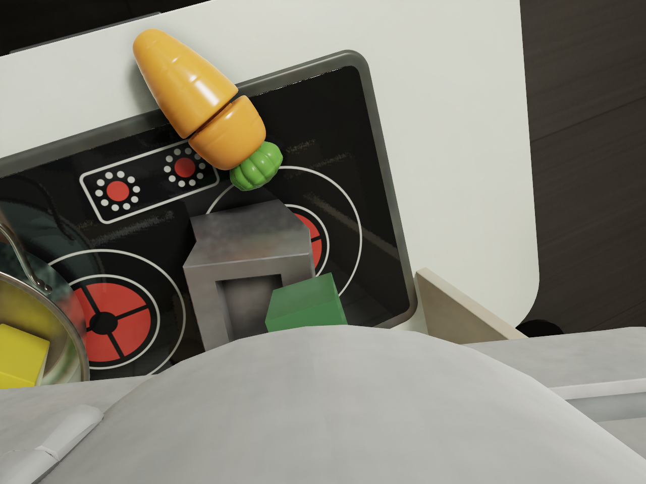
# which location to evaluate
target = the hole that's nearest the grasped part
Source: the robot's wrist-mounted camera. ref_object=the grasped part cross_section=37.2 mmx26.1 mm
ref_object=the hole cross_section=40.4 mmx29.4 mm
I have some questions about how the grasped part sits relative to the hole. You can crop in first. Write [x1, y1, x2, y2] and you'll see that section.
[180, 160, 480, 460]
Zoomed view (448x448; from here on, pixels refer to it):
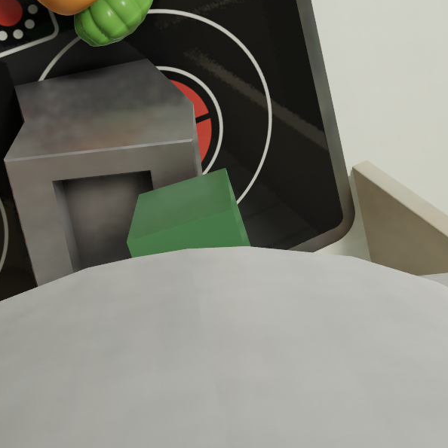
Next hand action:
Tilt the grasped part's rear end 13° to the far side, pivoting on its leading end. Roll it 11° clockwise, as seen from its rear end. Move the grasped part 26.7 mm left and 7.1 mm to the far side. Then push it straight in.
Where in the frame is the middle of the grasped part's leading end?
[201, 239]
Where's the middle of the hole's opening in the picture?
[112, 233]
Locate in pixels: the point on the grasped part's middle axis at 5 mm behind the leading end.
[201, 245]
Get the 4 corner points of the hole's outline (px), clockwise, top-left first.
[51, 180], [150, 170], [168, 281], [77, 291]
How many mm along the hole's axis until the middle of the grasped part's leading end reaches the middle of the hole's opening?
10.4 mm
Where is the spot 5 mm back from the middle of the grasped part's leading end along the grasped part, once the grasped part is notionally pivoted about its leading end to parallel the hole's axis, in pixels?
[201, 249]
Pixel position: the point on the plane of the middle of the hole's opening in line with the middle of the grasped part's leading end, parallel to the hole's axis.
[201, 220]
